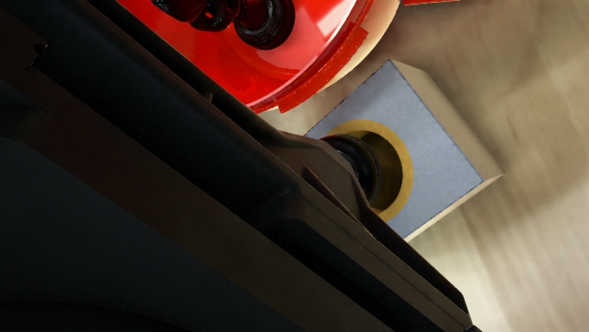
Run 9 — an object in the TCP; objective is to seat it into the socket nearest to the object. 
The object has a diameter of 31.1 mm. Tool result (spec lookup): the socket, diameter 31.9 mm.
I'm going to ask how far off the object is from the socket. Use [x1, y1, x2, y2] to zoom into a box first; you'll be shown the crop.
[230, 60, 440, 270]
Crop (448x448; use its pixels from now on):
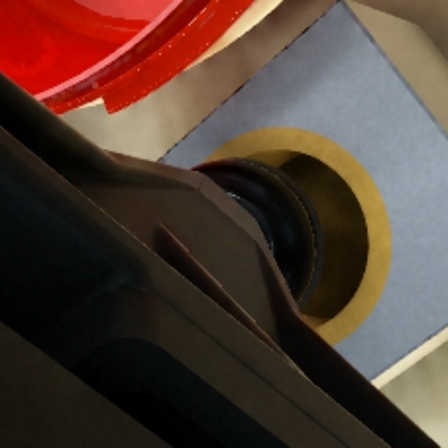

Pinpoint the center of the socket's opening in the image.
(278, 242)

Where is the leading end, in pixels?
(237, 247)

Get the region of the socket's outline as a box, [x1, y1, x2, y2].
[194, 149, 368, 334]

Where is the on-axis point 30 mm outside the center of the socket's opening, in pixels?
(205, 254)

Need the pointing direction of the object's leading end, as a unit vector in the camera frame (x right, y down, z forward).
[0.39, -0.05, 0.92]

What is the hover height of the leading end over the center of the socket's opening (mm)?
2.1

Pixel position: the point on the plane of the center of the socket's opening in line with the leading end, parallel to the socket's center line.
(242, 247)

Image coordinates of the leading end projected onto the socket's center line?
(273, 243)

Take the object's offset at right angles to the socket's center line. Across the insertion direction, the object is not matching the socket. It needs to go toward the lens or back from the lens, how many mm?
Toward the lens, 6.8 mm.

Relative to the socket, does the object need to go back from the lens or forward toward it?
Forward toward the lens, 6.8 mm.

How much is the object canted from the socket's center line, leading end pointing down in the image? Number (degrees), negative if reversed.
-1

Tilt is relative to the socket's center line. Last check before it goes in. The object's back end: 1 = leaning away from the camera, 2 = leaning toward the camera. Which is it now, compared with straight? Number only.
2

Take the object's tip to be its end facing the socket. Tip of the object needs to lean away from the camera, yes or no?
No
